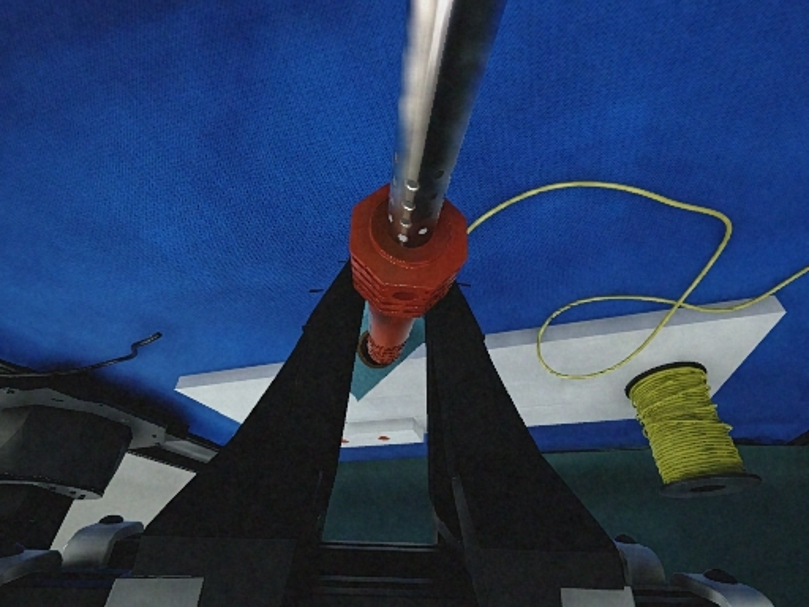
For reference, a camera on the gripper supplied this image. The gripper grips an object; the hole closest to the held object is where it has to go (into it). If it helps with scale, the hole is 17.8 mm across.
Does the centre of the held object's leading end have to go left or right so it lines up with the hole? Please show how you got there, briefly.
Leading end at [384, 347], hole at [378, 347]
Gap along the axis ≈ 8.4 mm
Pushed straight in, it lands at [384, 348]
Its miss has a component of 6.7 px right
Scale that way ≈ 1.94 px/mm
Offset = 6.7 / 1.94 = 3.5 mm
Answer: Left
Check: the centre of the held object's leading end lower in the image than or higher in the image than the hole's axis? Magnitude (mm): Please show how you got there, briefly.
Leading end at [384, 347], hole at [378, 347]
Gap along the axis ≈ 8.4 mm
Pushed straight in, it lands at [384, 348]
Its miss has a component of 1.3 px down in the image
Scale that way ≈ 1.95 px/mm
Offset = 1.3 / 1.95 = 0.7 mm
Answer: Lower, 0.7 mm
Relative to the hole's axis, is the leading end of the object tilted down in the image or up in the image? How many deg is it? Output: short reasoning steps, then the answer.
Leading end at [384, 347]
50 mm back along its center line: [391, 316]
If it were straight, that would be at [386, 336]
The difference has a component of 20.4 px up in the image
At about 2.73 px/mm, that's 20.4 / 2.73 = 7.5 mm
Its back end leans asin(7.5 / 50) = 9° that way, so its leading end points down in the image
Answer: Down, 9 degrees
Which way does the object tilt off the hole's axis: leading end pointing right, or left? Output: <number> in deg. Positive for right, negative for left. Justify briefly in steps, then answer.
Leading end at [384, 347]
50 mm back along its center line: [391, 316]
If it were straight, that would be at [386, 336]
The difference has a component of 5.3 px right
At about 2.75 px/mm, that's 5.3 / 2.75 = 1.9 mm
Its back end leans asin(1.9 / 50) = 2° that way, so its leading end points left
Answer: -2
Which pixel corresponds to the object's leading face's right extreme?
[401, 347]
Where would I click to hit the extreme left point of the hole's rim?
[360, 347]
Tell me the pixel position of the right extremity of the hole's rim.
[395, 347]
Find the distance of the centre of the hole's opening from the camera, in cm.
19.3 cm
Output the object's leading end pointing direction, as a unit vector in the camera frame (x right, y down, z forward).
[-0.10, 0.34, 0.94]
